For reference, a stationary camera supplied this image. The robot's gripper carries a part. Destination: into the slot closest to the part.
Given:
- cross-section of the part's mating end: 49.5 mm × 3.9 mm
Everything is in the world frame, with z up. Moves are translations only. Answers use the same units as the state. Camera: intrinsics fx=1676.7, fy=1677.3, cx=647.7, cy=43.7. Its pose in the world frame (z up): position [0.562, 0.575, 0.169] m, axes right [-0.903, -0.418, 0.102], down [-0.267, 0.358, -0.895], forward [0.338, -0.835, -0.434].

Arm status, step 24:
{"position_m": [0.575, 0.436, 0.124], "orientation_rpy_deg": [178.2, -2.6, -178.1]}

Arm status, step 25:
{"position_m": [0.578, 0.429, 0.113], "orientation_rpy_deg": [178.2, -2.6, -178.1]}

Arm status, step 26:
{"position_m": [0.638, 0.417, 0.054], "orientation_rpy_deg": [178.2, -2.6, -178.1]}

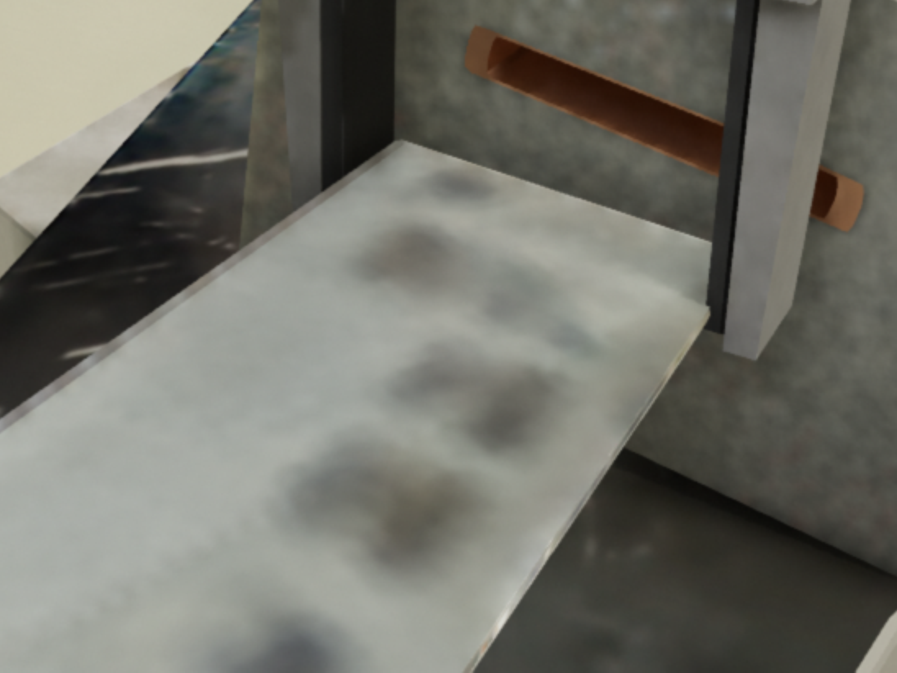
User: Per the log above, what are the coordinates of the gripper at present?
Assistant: [0.638, 0.417, 0.054]
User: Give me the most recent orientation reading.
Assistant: [178.2, -2.6, -178.1]
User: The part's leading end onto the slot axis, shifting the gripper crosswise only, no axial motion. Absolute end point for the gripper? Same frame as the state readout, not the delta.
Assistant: [0.635, 0.417, 0.057]
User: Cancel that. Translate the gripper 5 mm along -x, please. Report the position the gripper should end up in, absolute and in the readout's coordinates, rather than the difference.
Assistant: [0.633, 0.417, 0.054]
